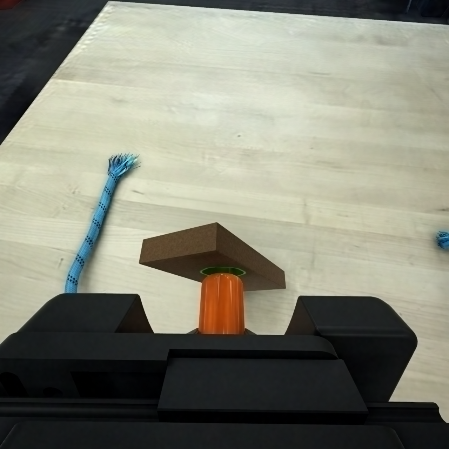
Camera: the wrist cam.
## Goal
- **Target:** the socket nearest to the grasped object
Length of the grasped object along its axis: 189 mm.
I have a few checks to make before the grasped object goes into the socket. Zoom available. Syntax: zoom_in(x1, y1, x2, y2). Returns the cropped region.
zoom_in(180, 220, 290, 330)
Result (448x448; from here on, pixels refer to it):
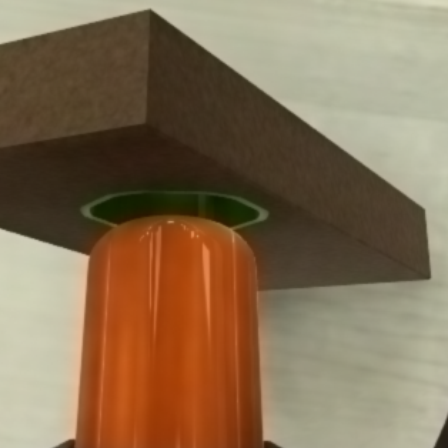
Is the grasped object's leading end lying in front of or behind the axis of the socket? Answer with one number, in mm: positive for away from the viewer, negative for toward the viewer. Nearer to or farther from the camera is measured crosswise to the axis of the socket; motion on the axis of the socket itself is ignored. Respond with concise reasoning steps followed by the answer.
Leading end at (172, 236), socket at (174, 213)
Gap along the axis ≈ 8.9 mm
Pushed straight in, it lands at (173, 187)
Its miss has a component of 25.8 px toward the viewer
Scale that way ≈ 1.27 px/mm
Offset = 25.8 / 1.27 = 20.3 mm
So: -20.3
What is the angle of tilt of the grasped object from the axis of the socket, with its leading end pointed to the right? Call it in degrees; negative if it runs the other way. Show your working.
Leading end at (172, 236)
30 mm back along its center line: (169, 416)
If it were straight, that would be at (168, 421)
The difference has a component of 1.3 px to the right
At about 6.2 px/mm, that's 1.3 / 6.2 = 0.2 mm
Its rear end leans asin(0.2 / 30) = 0° that way
So: 0
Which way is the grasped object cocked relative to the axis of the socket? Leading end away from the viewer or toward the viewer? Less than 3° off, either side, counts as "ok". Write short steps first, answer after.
If it were straight, the grasped object would be seen about 78° from end-on
It's seen about 68° from end-on
Its rear end leans 78 - 68 = 10° toward the viewer, so its leading end points away from the viewer
So: Away
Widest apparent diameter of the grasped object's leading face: 140 px
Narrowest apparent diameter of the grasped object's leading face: 54 px
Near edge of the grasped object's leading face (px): (173, 207)
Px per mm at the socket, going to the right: 5.0
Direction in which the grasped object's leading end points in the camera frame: [0.01, -0.81, 0.58]
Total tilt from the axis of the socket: 10°
